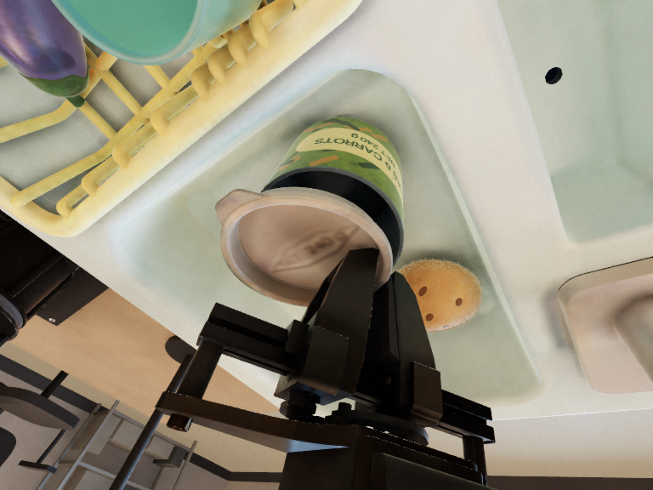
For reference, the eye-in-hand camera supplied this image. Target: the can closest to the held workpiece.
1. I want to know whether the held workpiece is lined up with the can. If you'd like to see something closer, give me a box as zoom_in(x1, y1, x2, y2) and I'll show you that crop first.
zoom_in(100, 50, 450, 400)
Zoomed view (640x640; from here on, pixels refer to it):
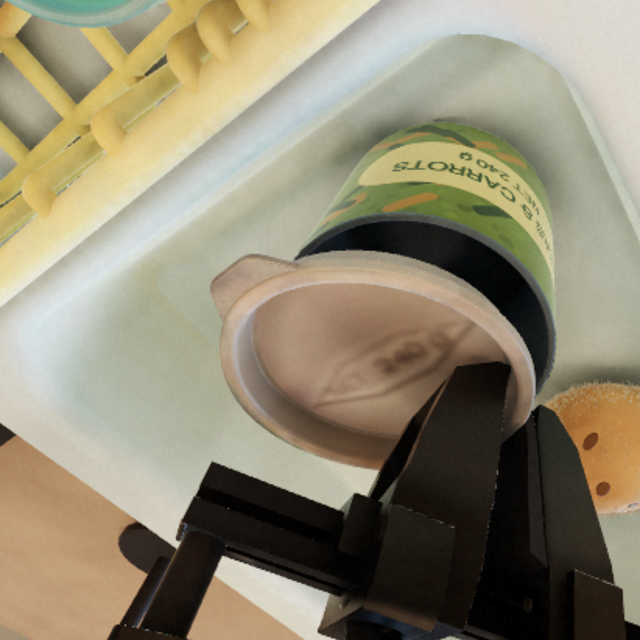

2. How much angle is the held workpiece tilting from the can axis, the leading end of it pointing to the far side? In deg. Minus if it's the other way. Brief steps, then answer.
If it were straight, the held workpiece would be seen about 42° from end-on
It's seen about 50° from end-on
Its rear end leans 50 - 42 = 8° to the far side, so its leading end points to the near side
So: -8

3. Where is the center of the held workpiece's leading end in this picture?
x=381, y=357

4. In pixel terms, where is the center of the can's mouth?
x=411, y=344

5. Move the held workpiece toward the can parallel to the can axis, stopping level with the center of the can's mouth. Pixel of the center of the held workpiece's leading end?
x=388, y=338
